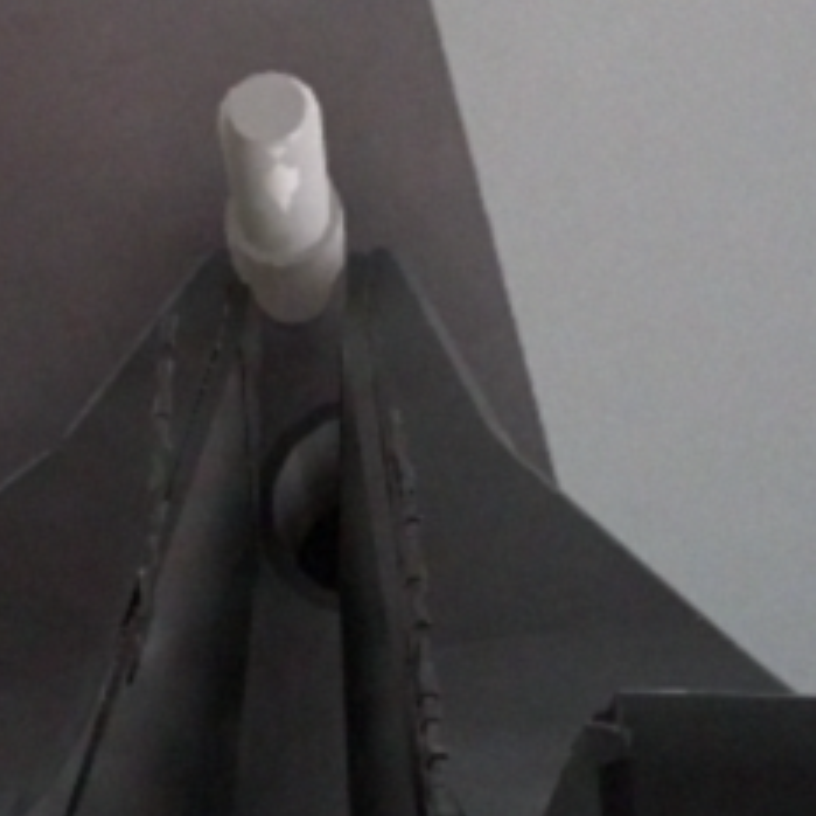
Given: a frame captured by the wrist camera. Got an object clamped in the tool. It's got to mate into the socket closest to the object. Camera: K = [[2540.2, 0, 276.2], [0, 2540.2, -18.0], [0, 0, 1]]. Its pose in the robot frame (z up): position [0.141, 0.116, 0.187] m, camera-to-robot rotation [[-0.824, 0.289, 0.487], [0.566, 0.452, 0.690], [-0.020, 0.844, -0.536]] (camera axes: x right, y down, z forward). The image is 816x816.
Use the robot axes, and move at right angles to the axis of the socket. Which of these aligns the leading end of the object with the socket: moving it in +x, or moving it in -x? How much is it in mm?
-x, 3.0 mm
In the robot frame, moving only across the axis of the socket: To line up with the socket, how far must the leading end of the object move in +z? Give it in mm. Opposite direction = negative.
8.1
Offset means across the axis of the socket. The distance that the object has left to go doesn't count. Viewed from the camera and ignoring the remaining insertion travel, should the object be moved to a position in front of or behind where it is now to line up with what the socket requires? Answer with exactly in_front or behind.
in_front
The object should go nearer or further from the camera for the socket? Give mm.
Nearer, 8.6 mm.
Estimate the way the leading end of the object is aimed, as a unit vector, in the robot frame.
[0.51, 0.86, -0.02]
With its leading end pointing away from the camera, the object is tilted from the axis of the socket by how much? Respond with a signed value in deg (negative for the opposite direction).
2
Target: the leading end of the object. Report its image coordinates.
(294, 288)
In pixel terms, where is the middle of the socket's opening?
(367, 503)
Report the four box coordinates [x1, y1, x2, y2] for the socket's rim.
[273, 413, 461, 597]
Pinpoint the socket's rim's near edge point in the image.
(386, 595)
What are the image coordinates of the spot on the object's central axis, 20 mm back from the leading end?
(270, 126)
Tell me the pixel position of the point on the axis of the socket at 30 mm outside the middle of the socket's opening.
(327, 287)
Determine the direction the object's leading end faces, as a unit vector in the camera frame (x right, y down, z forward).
[0.07, 0.52, 0.85]
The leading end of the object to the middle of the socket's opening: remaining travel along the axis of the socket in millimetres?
13.0 mm
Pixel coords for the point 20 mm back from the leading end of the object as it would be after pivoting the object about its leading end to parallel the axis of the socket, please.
(258, 118)
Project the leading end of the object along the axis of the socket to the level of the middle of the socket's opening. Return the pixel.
(313, 379)
